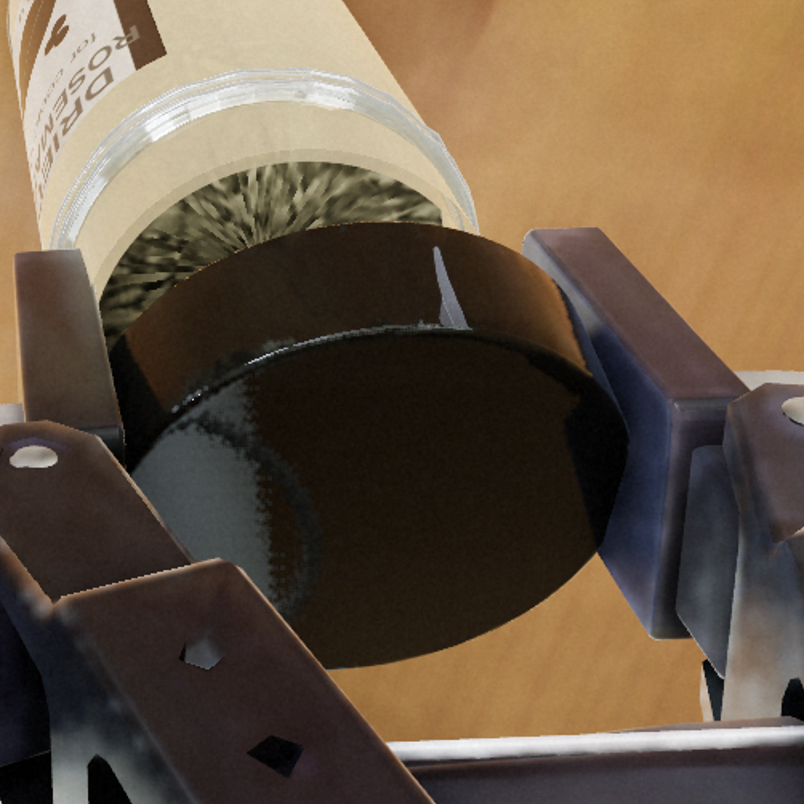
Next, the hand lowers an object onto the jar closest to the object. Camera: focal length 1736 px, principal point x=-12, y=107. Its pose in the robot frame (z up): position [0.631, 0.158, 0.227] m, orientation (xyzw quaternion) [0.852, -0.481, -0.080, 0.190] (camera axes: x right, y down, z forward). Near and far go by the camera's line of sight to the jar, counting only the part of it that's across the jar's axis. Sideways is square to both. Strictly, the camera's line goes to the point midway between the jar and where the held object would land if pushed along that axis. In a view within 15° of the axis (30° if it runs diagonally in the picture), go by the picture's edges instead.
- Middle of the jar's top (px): x=290, y=341
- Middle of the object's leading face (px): x=335, y=406
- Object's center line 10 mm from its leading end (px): x=361, y=494
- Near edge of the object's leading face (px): x=264, y=238
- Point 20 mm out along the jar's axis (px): x=340, y=470
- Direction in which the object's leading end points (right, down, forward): [-0.06, -0.62, 0.79]
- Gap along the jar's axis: 7.1 mm
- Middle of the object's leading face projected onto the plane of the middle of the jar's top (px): x=318, y=363
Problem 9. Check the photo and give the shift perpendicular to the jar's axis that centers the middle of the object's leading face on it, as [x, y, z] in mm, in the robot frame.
[0.6, 3.7, 0.0]
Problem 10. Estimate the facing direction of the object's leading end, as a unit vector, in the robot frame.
[0.20, 0.14, -0.97]
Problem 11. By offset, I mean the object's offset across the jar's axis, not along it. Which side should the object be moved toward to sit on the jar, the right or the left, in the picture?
left
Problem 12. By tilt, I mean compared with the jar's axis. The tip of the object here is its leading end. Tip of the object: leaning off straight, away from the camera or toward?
Toward
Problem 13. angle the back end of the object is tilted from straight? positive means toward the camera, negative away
-14°
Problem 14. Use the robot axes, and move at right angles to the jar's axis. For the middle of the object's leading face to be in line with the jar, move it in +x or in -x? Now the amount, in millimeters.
0.6 mm +x
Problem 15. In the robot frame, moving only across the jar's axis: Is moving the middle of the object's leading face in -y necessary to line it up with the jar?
No
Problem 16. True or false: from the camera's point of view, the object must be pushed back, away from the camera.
False
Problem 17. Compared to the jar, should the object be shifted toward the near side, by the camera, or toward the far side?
Toward the near side, 3.3 mm.
